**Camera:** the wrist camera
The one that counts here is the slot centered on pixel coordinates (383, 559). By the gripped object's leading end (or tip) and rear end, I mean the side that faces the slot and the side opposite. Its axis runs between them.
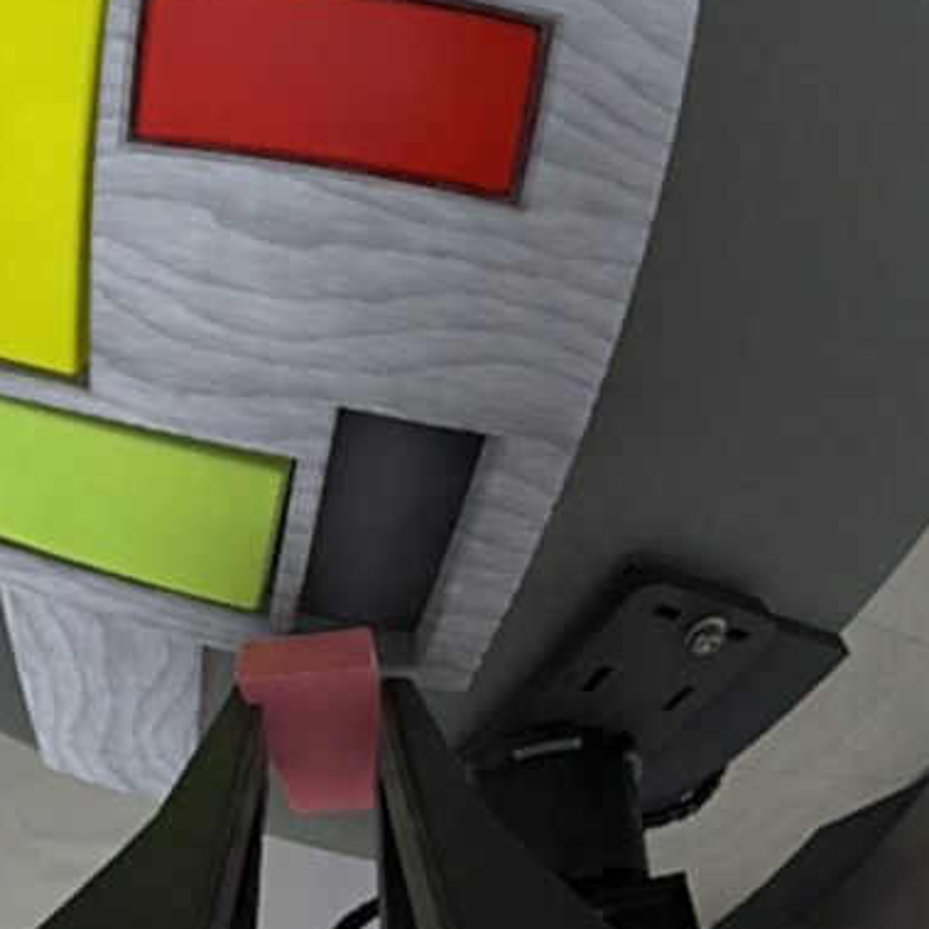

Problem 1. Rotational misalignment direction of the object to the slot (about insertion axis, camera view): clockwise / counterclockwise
counterclockwise
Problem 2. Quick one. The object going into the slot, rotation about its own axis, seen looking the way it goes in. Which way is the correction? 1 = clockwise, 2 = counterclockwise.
1
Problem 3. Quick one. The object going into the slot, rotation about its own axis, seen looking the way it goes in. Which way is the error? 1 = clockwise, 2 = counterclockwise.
2
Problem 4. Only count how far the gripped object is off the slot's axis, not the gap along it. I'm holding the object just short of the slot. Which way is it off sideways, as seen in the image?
Left.
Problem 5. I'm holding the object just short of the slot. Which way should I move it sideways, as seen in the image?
Right.
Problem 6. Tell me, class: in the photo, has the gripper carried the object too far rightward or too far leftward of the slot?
It has carried it too far leftward.
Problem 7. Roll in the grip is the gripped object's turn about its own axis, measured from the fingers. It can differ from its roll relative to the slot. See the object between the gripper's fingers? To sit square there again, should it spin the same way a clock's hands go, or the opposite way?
It should spin the same way as a clock's hands, by 10°.
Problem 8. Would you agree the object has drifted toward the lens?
No
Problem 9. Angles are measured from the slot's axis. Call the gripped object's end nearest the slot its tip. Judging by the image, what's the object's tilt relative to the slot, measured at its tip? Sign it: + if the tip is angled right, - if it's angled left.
-7°
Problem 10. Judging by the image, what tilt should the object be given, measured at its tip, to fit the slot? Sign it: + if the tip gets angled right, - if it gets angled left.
7°
